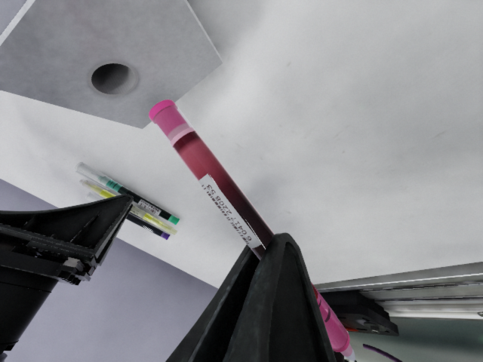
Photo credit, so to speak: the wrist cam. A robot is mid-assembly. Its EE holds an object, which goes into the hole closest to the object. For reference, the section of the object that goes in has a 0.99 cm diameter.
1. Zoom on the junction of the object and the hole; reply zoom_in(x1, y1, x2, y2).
zoom_in(50, 0, 260, 210)
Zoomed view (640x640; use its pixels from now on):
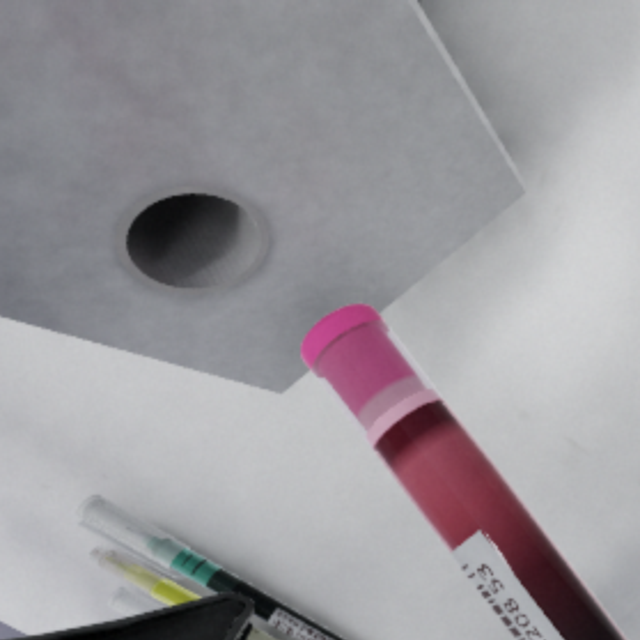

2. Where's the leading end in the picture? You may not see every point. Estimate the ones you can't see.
[336, 330]

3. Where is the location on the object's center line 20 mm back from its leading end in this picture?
[449, 477]

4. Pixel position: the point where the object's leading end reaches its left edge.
[297, 353]

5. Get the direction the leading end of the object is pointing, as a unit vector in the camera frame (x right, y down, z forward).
[-0.60, -0.79, -0.11]

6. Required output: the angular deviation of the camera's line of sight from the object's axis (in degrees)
67

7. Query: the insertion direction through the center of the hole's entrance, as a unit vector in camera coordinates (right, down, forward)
[-0.51, -0.86, 0.07]

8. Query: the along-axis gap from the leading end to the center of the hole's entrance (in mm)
11.1

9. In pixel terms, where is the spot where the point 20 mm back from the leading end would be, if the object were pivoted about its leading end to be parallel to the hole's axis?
[425, 484]

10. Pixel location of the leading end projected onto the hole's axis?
[249, 336]

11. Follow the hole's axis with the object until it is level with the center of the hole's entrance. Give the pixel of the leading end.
[289, 247]

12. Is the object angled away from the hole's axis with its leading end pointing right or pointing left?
left

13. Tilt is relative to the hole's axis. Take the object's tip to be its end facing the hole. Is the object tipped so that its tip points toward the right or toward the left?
Its tip points toward the left.

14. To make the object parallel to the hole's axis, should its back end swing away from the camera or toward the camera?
toward

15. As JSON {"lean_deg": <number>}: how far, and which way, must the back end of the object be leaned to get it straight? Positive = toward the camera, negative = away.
{"lean_deg": 8}

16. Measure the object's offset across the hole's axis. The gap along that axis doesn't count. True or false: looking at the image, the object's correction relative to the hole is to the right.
False

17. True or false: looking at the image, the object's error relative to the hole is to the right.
True

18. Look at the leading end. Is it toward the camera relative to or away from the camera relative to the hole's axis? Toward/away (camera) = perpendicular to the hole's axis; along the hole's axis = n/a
away

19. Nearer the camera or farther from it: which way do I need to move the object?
Nearer the camera.
